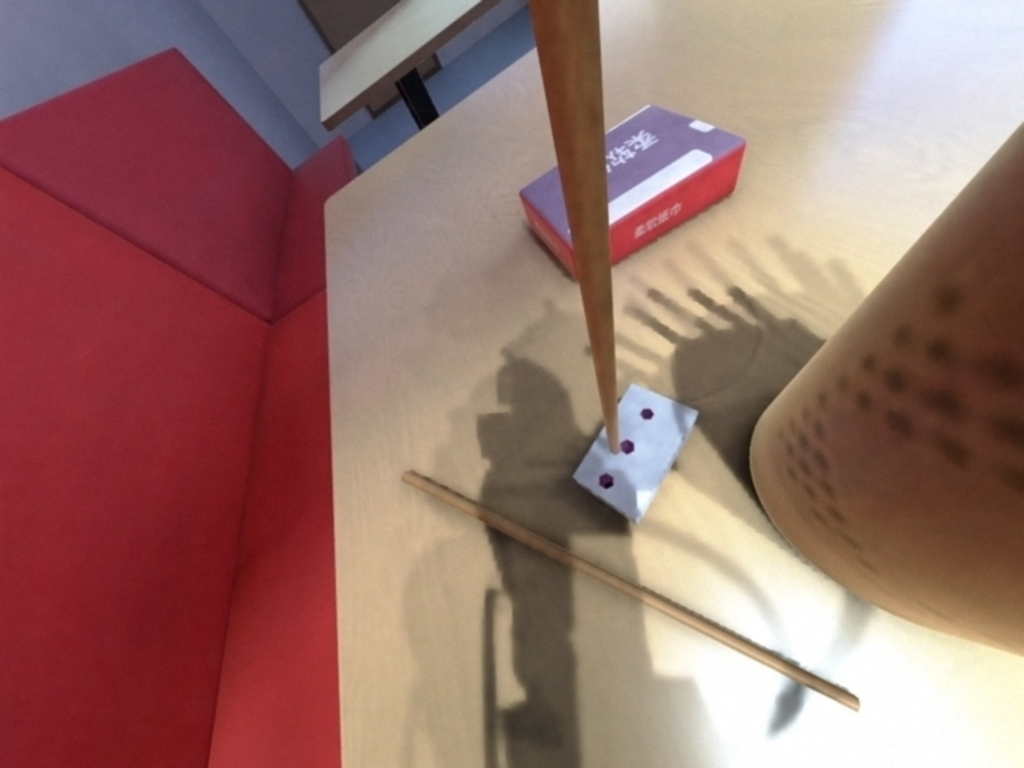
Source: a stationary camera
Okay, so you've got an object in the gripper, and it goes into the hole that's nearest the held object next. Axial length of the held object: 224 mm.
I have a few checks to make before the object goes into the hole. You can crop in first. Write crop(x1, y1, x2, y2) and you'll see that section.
crop(560, 400, 660, 500)
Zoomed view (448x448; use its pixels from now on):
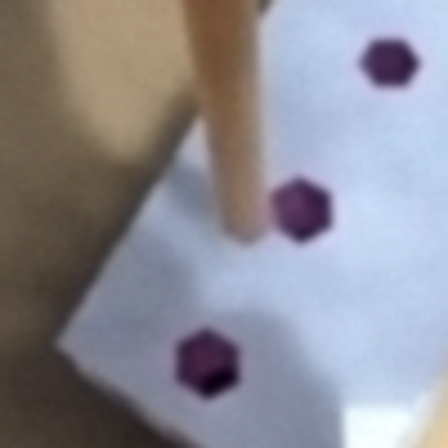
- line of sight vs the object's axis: 18.0°
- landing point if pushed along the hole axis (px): [253, 247]
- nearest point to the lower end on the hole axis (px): [295, 183]

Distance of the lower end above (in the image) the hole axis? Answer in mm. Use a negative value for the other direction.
-3.3
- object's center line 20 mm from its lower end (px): [236, 147]

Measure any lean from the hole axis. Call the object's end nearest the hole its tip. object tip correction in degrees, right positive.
3.2

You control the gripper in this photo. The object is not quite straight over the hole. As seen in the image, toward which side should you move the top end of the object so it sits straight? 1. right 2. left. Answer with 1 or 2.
2

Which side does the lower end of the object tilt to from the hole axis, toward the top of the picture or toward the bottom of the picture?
down

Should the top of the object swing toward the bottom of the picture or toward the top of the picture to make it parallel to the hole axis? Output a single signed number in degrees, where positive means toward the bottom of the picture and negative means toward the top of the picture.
3.0
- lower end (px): [245, 222]
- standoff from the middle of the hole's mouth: 9.5 mm
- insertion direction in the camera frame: [0.37, 0.44, 0.82]
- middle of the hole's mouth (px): [300, 209]
